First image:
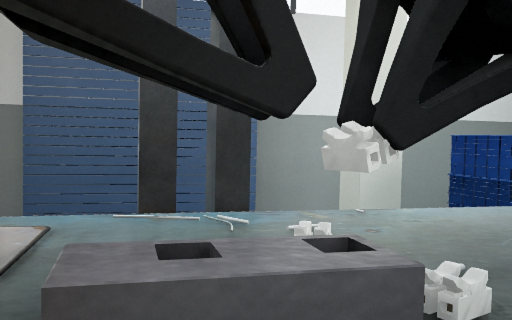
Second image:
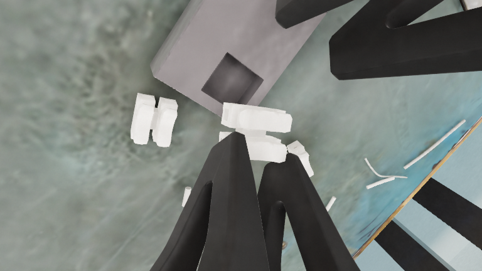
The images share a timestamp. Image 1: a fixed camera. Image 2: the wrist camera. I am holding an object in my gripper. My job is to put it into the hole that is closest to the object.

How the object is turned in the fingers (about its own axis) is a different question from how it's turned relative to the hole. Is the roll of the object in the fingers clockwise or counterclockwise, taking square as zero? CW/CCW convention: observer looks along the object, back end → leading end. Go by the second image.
counterclockwise
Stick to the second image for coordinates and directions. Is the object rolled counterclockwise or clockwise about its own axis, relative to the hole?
counterclockwise
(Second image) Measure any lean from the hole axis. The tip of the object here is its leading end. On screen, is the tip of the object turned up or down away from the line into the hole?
down
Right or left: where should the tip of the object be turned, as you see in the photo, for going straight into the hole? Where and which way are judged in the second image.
right
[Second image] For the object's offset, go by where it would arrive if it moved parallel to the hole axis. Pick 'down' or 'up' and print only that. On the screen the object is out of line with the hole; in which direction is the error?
down
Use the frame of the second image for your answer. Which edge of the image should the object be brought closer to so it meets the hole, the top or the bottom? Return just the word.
top
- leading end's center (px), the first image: [361, 164]
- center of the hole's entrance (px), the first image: [337, 244]
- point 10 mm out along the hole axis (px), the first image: [338, 215]
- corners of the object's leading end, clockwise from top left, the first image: [324, 170], [355, 156], [400, 158], [369, 173]
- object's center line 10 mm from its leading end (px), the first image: [357, 136]
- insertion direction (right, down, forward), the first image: [-0.02, 1.00, 0.05]
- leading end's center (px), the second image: [245, 129]
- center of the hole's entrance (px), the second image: [233, 85]
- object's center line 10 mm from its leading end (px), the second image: [259, 135]
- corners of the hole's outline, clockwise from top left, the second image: [227, 51], [264, 80], [238, 114], [200, 90]
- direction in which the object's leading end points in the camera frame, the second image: [-0.41, -0.18, 0.89]
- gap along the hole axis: 27.1 mm
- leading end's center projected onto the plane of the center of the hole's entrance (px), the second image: [223, 102]
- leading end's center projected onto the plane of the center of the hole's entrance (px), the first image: [359, 242]
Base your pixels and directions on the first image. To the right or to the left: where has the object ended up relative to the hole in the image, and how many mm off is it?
To the right, 7.3 mm
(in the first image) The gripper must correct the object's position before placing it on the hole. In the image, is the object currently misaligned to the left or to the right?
To the right
